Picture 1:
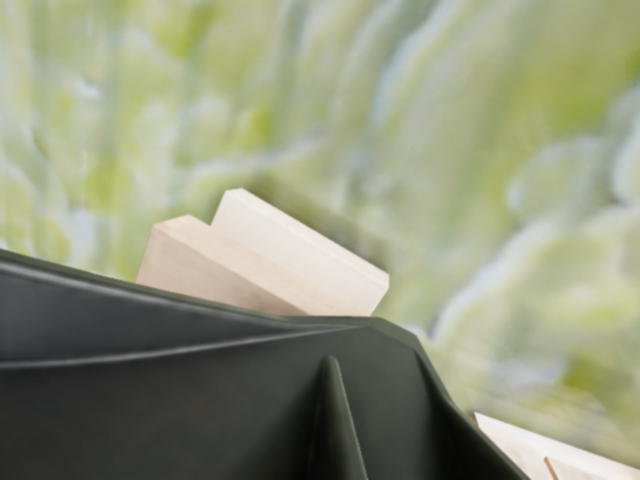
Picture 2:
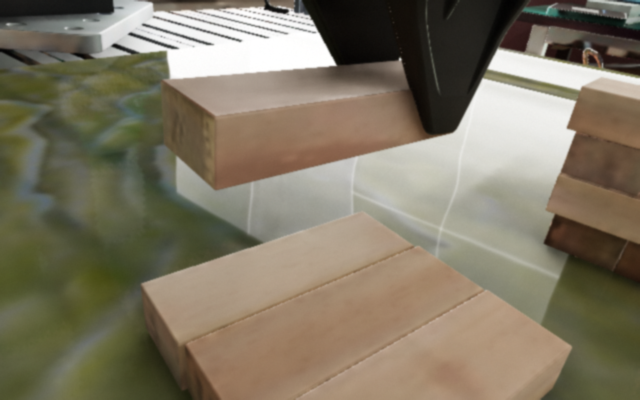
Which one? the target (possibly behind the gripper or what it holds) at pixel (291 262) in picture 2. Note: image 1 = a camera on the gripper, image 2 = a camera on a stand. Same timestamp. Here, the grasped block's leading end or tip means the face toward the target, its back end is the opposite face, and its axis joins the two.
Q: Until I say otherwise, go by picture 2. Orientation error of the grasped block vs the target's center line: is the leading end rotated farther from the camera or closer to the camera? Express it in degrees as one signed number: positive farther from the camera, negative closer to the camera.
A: 0
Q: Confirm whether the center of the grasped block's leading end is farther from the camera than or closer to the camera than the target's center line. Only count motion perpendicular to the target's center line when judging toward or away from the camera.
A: farther
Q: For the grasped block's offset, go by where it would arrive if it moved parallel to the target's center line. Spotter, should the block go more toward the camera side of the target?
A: Yes
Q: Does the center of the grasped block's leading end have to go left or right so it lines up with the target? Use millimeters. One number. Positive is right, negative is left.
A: -6.3
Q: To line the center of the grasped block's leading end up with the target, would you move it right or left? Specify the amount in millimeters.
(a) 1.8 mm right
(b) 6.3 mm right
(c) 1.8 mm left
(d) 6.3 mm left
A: d
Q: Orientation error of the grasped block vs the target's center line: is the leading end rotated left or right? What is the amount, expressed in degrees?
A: 1° left
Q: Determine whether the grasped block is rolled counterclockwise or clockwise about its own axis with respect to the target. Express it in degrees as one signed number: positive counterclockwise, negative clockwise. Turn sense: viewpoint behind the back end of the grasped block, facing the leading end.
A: 2
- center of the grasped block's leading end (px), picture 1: (284, 310)
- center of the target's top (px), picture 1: (291, 262)
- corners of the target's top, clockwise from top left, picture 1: (224, 189), (390, 286), (357, 335), (203, 241)
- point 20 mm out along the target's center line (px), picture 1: (274, 280)
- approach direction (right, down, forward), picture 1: [0.22, -0.23, 0.95]
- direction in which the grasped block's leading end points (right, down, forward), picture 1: [0.21, -0.25, 0.94]
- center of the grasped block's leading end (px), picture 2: (326, 138)
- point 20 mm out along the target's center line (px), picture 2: (296, 199)
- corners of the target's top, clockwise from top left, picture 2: (138, 282), (362, 209), (416, 246), (177, 347)
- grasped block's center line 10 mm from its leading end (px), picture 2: (330, 100)
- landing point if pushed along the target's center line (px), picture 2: (314, 250)
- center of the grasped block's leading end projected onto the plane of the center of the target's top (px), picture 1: (312, 271)
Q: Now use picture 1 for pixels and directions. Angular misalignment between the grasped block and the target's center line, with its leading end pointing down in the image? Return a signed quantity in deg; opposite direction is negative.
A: -1
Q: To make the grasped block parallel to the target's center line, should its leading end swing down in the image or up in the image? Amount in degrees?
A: 1° down
